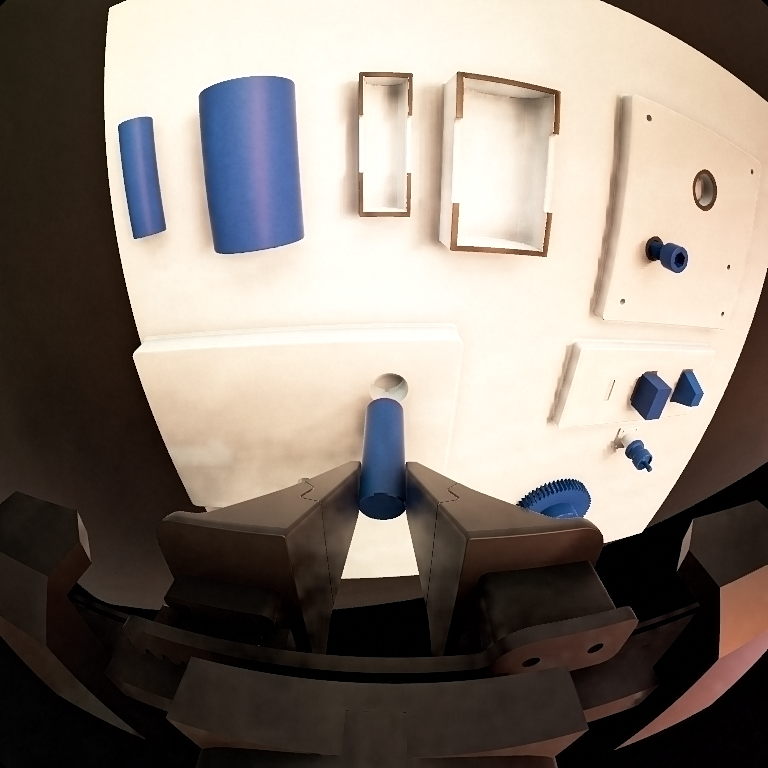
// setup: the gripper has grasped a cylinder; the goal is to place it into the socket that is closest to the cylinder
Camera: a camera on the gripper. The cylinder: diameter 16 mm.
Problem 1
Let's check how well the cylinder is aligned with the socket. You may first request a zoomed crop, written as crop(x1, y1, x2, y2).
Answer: crop(270, 350, 460, 540)
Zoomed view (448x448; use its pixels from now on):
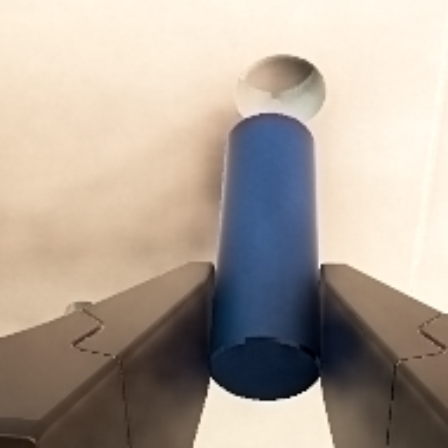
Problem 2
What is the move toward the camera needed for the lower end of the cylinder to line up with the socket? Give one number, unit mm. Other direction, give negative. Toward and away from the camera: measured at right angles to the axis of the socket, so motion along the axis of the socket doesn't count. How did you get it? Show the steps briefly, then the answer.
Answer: Leading end at (270, 145), socket at (280, 94)
Gap along the axis ≈ 9.1 mm
Pushed straight in, it lands at (267, 117)
Its miss has a component of 20.9 px away from the camera
Scale that way ≈ 4.42 px/mm
Offset = 20.9 / 4.42 = 4.7 mm
Answer: 4.7
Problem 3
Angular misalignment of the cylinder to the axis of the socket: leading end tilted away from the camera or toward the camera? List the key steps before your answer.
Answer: If it were straight, the cylinder would be seen about 37° from end-on
It's seen about 41° from end-on
Its rear end leans 41 - 37 = 4° away from the camera, so its leading end points toward the camera
Answer: toward
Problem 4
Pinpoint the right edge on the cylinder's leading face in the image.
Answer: (315, 142)
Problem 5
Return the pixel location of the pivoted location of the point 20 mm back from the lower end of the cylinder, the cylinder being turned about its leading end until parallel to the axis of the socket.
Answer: (279, 218)
